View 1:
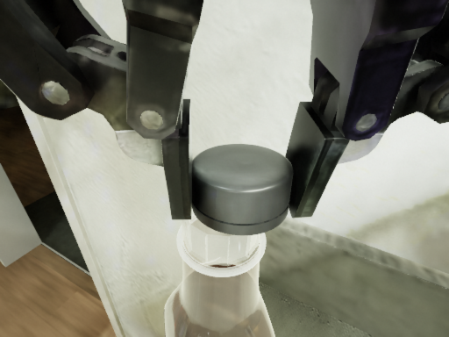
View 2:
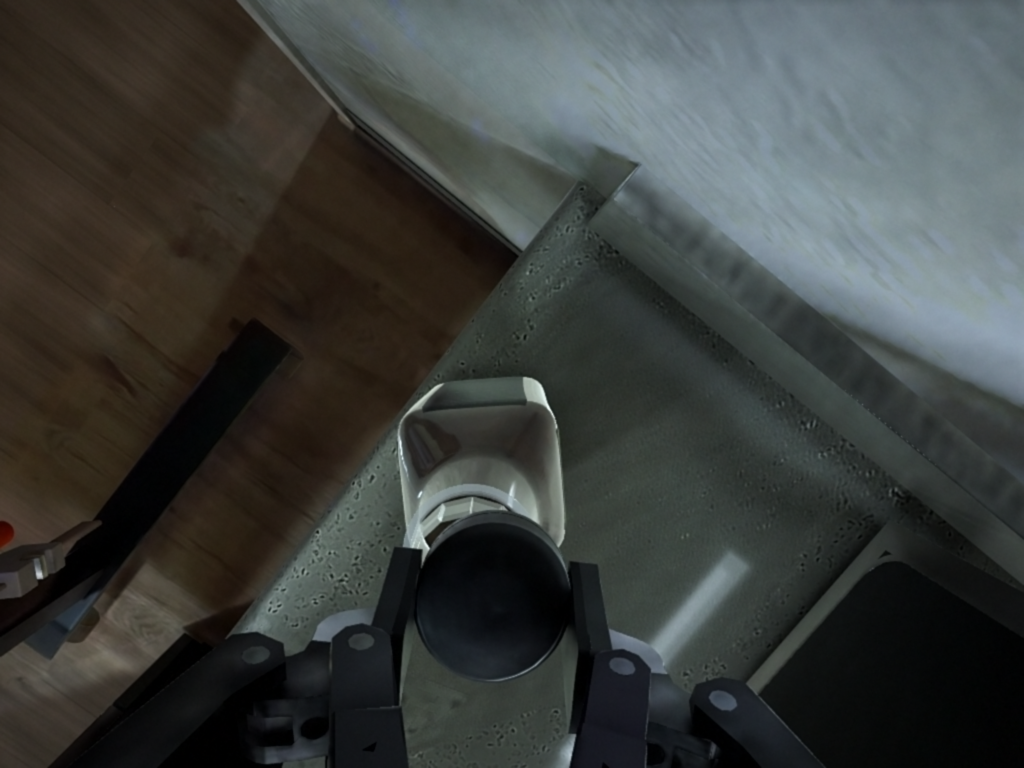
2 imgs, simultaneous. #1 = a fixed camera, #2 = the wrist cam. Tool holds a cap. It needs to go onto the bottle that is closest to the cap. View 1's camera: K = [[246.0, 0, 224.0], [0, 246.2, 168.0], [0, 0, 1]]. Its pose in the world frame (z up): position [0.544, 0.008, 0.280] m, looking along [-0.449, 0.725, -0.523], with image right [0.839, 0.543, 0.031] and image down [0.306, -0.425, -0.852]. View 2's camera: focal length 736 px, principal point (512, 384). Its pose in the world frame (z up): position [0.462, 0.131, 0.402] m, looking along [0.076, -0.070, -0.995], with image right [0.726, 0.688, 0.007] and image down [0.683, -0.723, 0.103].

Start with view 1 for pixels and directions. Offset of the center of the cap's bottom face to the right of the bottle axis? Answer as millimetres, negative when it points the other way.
6.8

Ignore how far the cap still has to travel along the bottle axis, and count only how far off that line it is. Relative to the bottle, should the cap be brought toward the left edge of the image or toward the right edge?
It should be brought toward the left edge.

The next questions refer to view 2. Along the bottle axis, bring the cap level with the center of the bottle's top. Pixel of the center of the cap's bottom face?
(493, 579)

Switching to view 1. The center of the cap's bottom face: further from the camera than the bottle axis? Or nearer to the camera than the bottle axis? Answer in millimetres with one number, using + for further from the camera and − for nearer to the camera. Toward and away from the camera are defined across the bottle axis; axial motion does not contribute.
-0.2

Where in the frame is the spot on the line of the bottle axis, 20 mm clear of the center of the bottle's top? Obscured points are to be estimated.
(223, 165)

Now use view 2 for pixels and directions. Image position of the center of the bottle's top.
(468, 572)

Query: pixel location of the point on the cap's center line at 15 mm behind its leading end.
(493, 601)

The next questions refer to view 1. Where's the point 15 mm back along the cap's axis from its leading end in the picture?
(241, 169)

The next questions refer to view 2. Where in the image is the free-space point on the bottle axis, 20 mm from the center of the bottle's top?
(464, 602)

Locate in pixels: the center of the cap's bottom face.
(493, 583)

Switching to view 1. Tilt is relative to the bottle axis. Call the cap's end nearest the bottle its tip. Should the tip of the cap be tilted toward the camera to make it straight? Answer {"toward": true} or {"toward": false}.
{"toward": false}

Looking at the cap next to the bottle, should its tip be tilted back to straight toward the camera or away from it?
Its tip should be tilted back away from the camera.

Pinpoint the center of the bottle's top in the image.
(222, 207)

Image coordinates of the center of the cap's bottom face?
(239, 202)

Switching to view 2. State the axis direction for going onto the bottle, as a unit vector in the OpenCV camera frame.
[-0.01, -0.10, 0.99]

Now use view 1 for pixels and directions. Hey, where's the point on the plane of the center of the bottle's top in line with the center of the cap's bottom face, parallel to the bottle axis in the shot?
(239, 208)

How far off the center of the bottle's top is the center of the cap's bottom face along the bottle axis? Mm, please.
3.3 mm
